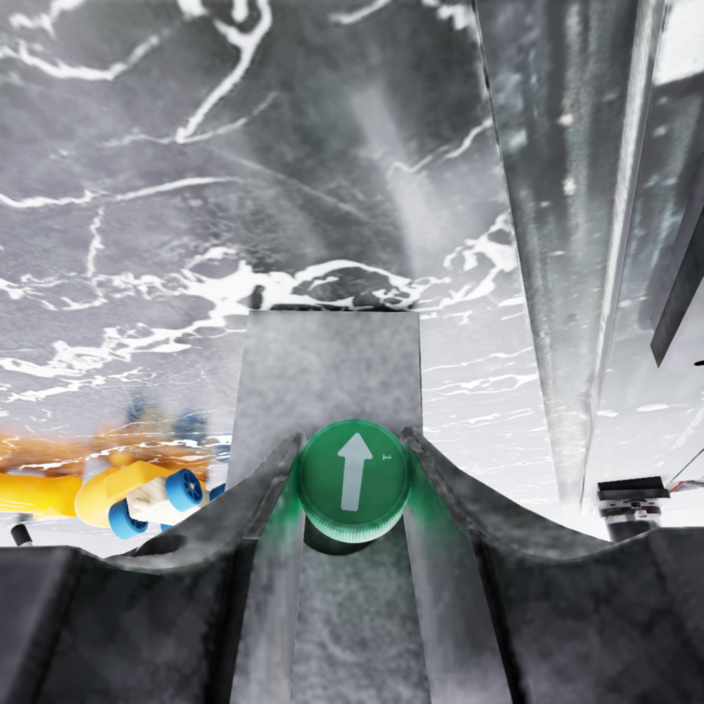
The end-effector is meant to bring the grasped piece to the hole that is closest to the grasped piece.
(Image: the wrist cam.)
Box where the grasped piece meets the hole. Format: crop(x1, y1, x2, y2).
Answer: crop(220, 390, 450, 620)
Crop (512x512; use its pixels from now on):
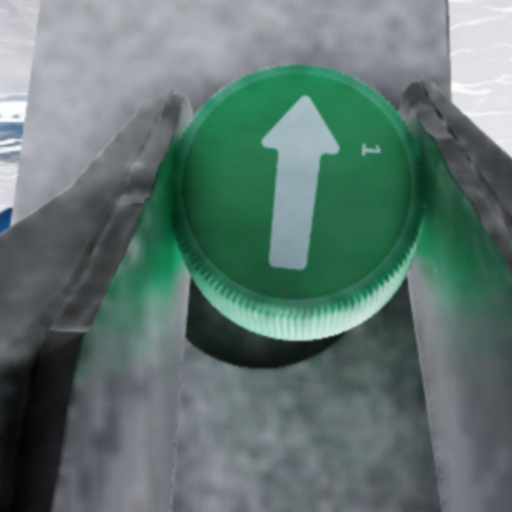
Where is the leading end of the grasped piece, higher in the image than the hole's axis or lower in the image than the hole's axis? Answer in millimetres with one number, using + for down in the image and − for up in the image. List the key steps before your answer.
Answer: Leading end at (298, 212), hole at (263, 242)
Gap along the axis ≈ 19.4 mm
Pushed straight in, it lands at (300, 238)
Its miss has a component of 3.9 px up in the image
Scale that way ≈ 7.44 px/mm
Offset = 3.9 / 7.44 = 0.5 mm
So: -0.5
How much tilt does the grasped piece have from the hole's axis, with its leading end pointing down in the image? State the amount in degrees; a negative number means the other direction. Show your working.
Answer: Leading end at (298, 212)
10 mm back along its center line: (297, 188)
If it were straight, that would be at (297, 196)
The difference has a component of 8.2 px up in the image
At about 8.82 px/mm, that's 8.2 / 8.82 = 0.9 mm
Its back end leans asin(0.9 / 10) = 5° that way, so its leading end points down in the image
So: 5
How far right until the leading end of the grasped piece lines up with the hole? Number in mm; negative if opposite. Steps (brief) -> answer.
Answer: Leading end at (298, 212), hole at (263, 242)
Gap along the axis ≈ 19.4 mm
Pushed straight in, it lands at (300, 238)
Its miss has a component of 36.6 px right
Scale that way ≈ 7.22 px/mm
Offset = 36.6 / 7.22 = 5.1 mm
So: -5.1
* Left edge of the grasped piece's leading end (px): (177, 213)
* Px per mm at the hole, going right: 7.2
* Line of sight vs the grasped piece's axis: 16 degrees
